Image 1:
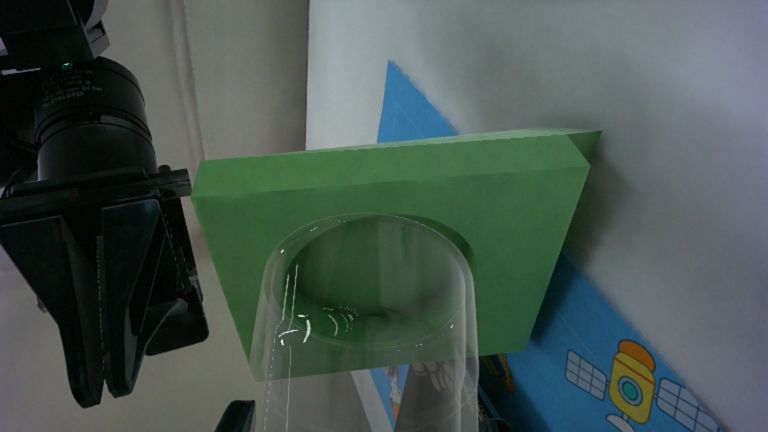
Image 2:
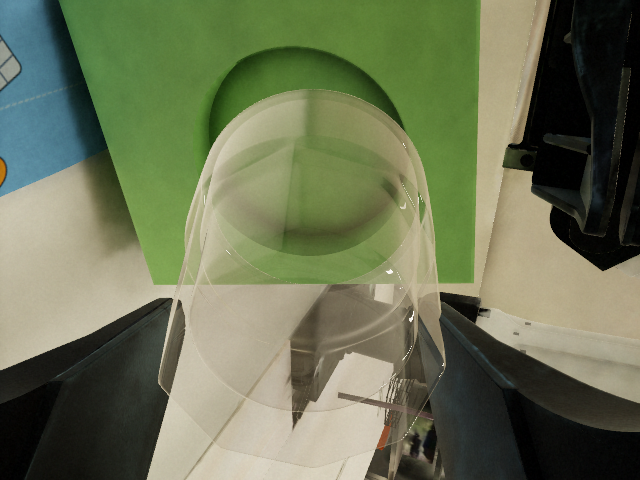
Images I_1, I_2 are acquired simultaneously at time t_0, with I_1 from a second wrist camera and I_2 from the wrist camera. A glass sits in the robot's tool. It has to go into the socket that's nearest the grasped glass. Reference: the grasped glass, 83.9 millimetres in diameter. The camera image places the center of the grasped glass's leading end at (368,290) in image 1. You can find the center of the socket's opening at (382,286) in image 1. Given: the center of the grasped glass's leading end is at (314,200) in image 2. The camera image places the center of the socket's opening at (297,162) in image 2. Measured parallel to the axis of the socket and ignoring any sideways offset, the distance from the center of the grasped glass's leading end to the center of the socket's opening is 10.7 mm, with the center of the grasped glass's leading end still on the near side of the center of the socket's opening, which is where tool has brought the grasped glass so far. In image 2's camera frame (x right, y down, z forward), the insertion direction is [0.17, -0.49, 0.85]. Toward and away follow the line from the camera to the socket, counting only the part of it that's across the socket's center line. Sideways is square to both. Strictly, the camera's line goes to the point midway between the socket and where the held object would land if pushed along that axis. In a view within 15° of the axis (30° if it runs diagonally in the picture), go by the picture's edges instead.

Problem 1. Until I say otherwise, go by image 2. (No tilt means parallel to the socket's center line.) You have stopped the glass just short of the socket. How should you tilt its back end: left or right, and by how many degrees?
Left, 8°
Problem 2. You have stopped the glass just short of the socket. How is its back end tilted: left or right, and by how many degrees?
Right, 8°
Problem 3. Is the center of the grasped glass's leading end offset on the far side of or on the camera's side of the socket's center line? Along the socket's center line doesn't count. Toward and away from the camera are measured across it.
Far side
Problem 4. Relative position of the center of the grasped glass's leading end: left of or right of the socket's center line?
Right
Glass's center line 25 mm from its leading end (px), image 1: (365,342)
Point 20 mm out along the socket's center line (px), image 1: (388,324)
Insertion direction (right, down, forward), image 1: [-0.13, -0.66, 0.74]
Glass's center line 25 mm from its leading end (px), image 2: (311,232)
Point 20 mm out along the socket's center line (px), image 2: (286,182)
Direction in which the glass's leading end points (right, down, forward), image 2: [0.03, -0.51, 0.86]
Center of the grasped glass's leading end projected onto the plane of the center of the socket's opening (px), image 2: (318,188)
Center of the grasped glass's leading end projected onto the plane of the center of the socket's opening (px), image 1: (365,270)
